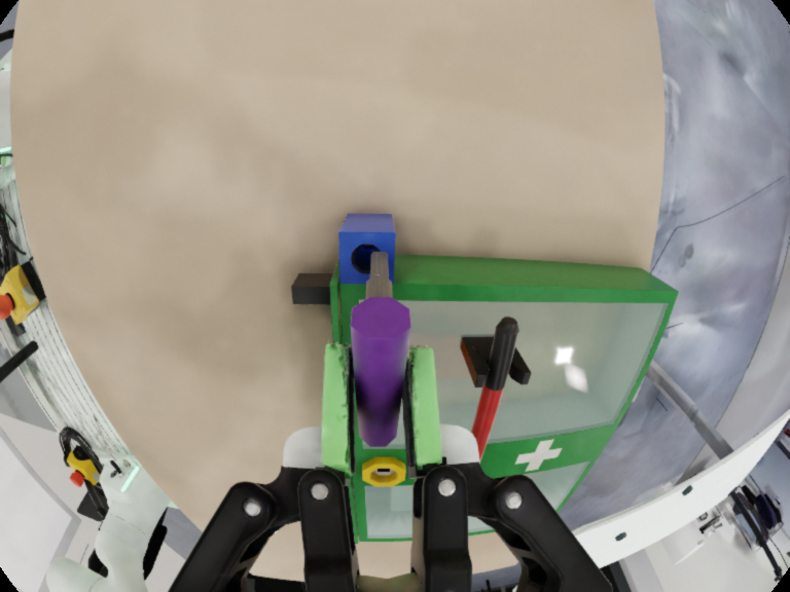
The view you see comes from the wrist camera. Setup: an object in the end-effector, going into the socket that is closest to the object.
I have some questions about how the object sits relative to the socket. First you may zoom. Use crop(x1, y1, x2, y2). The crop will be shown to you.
crop(310, 210, 420, 320)
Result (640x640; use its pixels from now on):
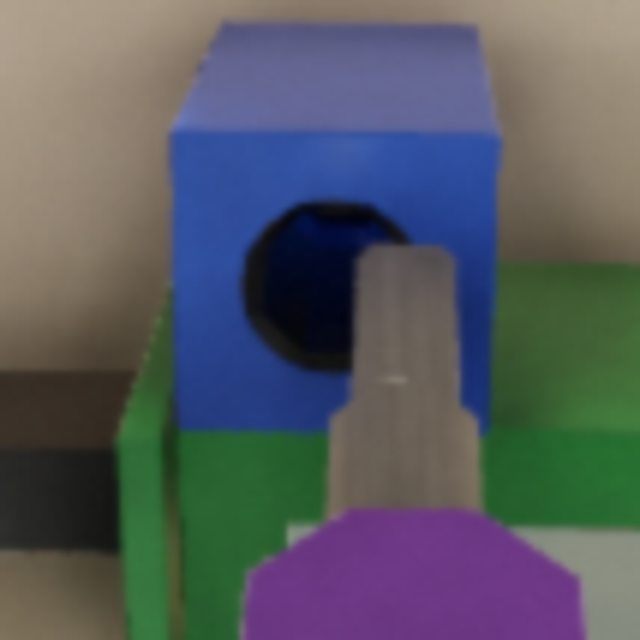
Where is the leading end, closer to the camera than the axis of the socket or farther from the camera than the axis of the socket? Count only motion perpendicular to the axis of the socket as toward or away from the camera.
closer
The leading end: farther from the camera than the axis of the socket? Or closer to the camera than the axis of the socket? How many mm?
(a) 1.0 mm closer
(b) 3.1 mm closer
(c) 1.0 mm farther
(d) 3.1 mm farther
b
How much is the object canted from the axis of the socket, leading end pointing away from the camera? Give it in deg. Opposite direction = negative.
-17
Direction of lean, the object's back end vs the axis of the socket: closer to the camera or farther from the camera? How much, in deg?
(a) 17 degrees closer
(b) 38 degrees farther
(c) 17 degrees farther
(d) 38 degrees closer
c
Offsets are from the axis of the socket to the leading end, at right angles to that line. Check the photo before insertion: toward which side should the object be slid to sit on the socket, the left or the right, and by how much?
The left, 6.1 mm
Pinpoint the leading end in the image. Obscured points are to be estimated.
(405, 273)
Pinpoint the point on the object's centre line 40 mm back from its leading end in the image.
(403, 613)
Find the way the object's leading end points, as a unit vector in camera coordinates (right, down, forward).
[-0.03, -0.67, 0.74]
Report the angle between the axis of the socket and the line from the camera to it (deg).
19 degrees
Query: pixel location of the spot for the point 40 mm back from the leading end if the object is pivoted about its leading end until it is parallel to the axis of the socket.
(407, 468)
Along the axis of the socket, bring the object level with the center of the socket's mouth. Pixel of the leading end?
(405, 257)
